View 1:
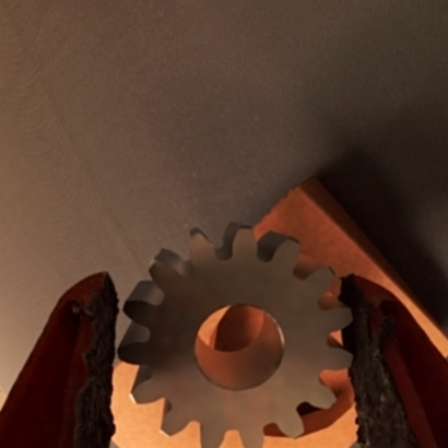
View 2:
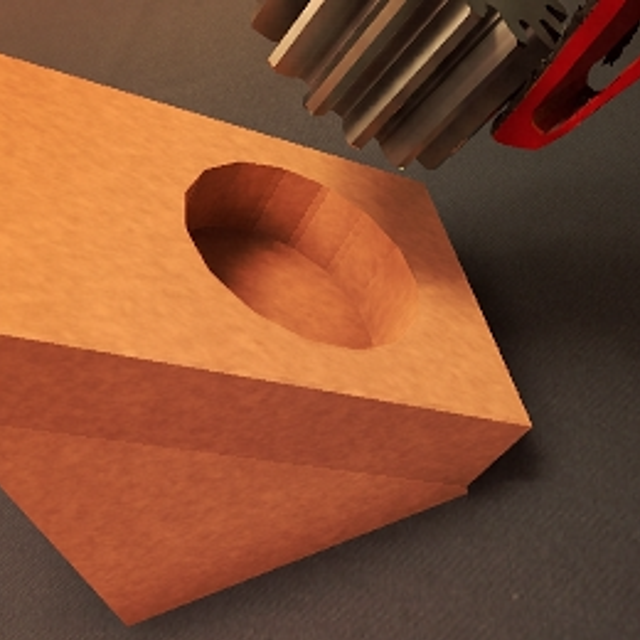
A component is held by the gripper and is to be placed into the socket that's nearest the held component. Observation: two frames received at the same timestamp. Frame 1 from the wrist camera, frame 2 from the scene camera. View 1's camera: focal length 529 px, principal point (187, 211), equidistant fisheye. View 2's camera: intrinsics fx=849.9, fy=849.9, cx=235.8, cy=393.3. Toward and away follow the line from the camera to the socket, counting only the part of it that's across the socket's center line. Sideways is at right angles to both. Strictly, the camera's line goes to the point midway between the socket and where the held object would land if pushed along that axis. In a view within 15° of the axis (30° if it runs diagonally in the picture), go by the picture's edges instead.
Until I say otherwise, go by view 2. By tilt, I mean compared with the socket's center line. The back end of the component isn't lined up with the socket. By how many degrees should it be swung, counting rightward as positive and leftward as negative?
-9.9°
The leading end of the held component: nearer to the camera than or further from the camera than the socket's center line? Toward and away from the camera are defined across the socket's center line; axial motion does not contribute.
further
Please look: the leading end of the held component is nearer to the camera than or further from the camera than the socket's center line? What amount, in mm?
further, 19.6 mm
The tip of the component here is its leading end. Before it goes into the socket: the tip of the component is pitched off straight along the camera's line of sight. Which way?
Away from the lens
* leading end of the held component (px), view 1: (228, 318)
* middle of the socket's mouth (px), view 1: (287, 364)
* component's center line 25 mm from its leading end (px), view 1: (238, 348)
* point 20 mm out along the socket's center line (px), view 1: (286, 388)
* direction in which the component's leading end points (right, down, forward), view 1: [0.01, -0.01, 1.00]
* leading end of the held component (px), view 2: (356, 69)
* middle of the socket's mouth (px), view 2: (306, 249)
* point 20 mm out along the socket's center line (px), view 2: (368, 151)
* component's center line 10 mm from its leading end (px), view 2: (396, 21)
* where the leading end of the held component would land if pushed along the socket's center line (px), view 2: (296, 174)
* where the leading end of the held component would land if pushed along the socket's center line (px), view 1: (238, 301)
